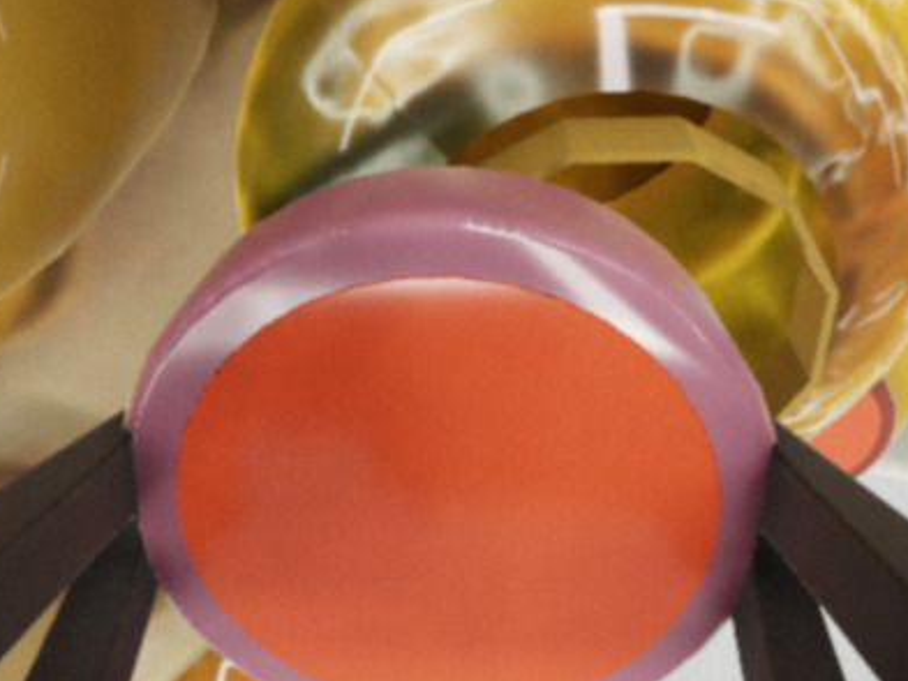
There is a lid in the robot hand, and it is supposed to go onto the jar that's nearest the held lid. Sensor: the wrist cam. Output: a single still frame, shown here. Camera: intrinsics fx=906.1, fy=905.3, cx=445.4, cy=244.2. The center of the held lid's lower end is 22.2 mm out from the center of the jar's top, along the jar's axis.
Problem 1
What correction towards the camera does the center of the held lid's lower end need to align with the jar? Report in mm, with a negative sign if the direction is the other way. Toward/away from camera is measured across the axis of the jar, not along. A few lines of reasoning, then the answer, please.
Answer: Leading end at [449, 439], jar at [618, 342]
Gap along the axis ≈ 22.2 mm
Pushed straight on, it lands at [453, 334]
Its miss has a component of 22.1 px towards the camera
Scale that way ≈ 5.54 px/mm
Offset = 22.1 / 5.54 = 4.0 mm
Final answer: -4.0
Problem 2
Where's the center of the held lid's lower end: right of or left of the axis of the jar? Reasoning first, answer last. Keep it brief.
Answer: Leading end at [449, 439], jar at [618, 342]
Gap along the axis ≈ 22.2 mm
Pushed straight on, it lands at [453, 334]
Its miss has a component of 163.6 px left
Scale that way ≈ 6.87 px/mm
Offset = 163.6 / 6.87 = 23.8 mm
Final answer: left
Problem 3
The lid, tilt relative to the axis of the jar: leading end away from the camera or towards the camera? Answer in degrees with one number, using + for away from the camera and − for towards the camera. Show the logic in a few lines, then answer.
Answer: If it were straight, the lid would be seen about 42° from end-on
It's seen about 36° from end-on
Its tail end leans 42 - 36 = 6° towards the camera, so its leading end points away from the camera
Final answer: +6
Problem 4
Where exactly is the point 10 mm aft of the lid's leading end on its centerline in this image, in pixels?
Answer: [446, 491]
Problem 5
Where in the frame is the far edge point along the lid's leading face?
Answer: [481, 652]
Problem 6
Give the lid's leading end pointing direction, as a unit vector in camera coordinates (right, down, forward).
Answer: [0.04, -0.40, 0.92]
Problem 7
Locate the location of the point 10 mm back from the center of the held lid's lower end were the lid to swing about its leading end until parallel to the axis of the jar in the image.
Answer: [447, 498]
